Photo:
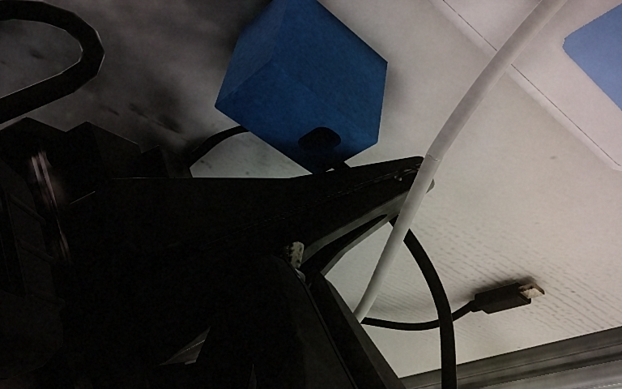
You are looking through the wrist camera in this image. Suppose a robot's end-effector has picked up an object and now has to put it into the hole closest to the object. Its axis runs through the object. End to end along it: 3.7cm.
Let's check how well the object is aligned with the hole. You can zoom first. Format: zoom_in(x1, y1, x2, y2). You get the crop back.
zoom_in(190, 40, 430, 280)
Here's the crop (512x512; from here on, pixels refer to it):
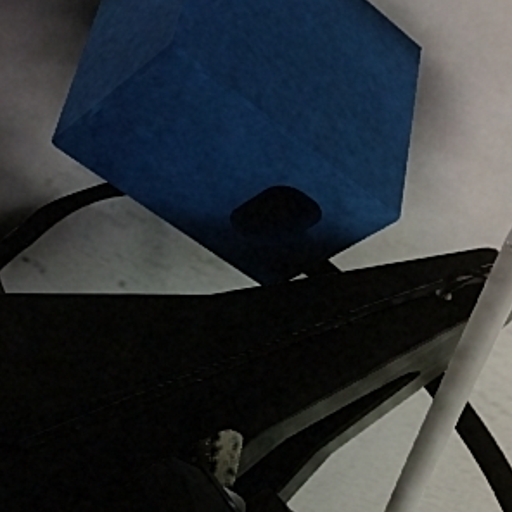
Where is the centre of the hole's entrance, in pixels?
(275, 216)
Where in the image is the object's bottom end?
(212, 443)
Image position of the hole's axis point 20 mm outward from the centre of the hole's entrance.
(246, 357)
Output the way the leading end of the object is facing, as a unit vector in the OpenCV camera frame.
[0.17, -0.80, 0.57]
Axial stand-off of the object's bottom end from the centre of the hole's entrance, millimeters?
32.4 mm
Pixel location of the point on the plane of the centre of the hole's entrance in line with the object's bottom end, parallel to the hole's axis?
(263, 202)
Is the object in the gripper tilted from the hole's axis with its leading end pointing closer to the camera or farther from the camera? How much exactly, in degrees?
0 degrees
